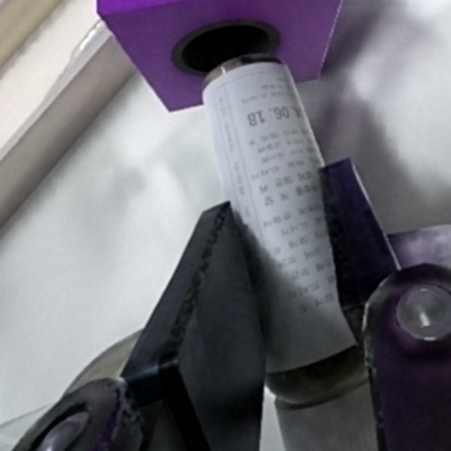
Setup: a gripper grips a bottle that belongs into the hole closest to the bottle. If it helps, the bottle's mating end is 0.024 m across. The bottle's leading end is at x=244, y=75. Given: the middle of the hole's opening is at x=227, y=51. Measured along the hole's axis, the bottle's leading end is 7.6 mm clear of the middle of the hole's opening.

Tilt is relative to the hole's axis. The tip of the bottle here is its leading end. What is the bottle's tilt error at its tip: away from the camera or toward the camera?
The tip is off by 2° away from the camera.
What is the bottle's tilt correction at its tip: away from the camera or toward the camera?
The tip needs 2° toward the camera.
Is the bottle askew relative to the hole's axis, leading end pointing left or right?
left
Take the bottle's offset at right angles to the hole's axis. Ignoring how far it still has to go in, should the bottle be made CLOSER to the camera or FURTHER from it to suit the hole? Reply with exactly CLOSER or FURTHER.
CLOSER
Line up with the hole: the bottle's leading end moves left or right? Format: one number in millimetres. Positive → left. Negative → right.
3
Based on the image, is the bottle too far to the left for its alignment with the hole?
No
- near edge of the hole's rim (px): x=221, y=26
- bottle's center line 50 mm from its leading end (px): x=306, y=292
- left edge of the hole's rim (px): x=182, y=61
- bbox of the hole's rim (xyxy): [181, 25, 271, 72]
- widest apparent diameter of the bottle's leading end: 86 px
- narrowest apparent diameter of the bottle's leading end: 39 px
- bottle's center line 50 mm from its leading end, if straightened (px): x=294, y=295
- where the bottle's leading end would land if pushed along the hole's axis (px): x=238, y=51
